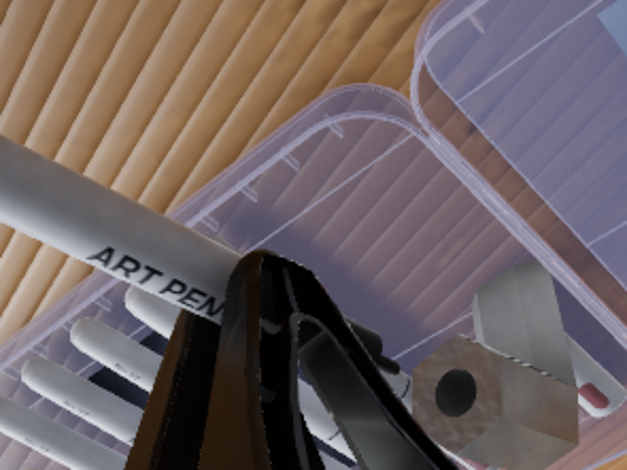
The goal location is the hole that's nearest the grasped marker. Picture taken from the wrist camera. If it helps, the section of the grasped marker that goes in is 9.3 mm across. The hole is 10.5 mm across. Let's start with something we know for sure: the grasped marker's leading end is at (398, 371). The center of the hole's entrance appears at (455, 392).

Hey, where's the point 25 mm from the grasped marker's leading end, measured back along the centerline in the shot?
(300, 324)

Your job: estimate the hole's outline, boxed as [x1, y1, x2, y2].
[435, 368, 476, 417]

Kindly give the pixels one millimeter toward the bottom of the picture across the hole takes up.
4.7

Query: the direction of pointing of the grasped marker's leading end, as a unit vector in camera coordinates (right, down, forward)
[0.67, 0.34, 0.66]

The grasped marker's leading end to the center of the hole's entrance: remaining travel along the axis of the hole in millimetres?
26.2 mm

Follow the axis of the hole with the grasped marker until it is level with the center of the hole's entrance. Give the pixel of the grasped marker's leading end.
(471, 397)

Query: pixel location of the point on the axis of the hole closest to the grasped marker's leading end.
(381, 366)

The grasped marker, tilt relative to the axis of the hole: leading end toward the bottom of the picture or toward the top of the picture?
down

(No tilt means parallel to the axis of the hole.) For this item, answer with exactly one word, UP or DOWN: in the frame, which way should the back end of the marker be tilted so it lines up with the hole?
DOWN

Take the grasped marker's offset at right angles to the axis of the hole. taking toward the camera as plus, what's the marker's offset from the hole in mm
+4.2 mm

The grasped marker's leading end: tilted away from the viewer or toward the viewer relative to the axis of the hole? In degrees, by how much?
9.0 degrees toward

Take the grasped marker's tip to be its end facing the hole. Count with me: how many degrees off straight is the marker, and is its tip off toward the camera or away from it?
9.0 degrees, toward the camera.

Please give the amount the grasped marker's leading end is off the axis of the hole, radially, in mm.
4.2
